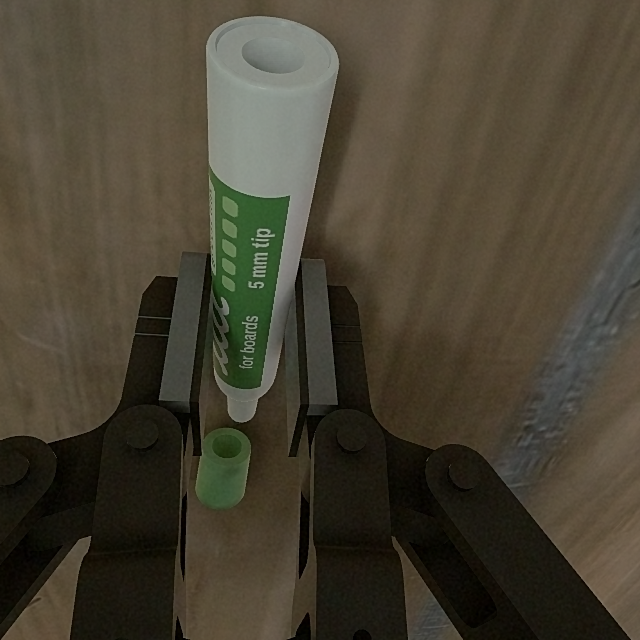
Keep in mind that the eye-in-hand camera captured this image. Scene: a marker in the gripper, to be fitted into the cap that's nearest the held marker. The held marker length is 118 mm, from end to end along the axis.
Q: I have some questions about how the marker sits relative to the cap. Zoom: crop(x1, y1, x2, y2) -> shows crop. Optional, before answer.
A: crop(150, 310, 330, 490)
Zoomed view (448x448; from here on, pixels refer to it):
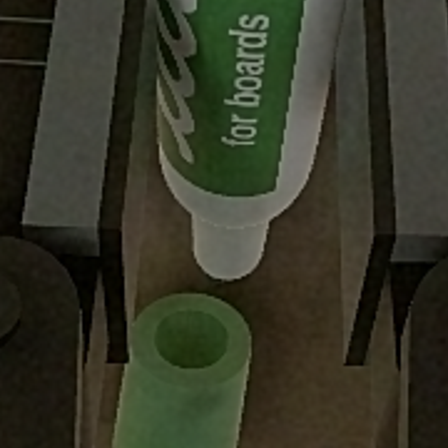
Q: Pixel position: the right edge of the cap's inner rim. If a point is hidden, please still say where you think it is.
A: (228, 343)
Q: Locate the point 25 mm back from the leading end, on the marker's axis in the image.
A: (227, 177)
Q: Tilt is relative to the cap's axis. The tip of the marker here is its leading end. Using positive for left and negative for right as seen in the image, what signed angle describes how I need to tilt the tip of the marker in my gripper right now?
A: 2°
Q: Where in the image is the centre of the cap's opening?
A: (191, 339)
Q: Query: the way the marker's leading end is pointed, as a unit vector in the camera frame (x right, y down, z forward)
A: [-0.15, 0.57, 0.81]
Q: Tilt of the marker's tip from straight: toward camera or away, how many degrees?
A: Away, 16°
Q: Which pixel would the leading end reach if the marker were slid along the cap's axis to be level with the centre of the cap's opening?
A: (205, 360)
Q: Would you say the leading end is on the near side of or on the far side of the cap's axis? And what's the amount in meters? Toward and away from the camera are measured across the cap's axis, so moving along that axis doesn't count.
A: 0.0032 m to the near side
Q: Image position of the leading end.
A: (219, 277)
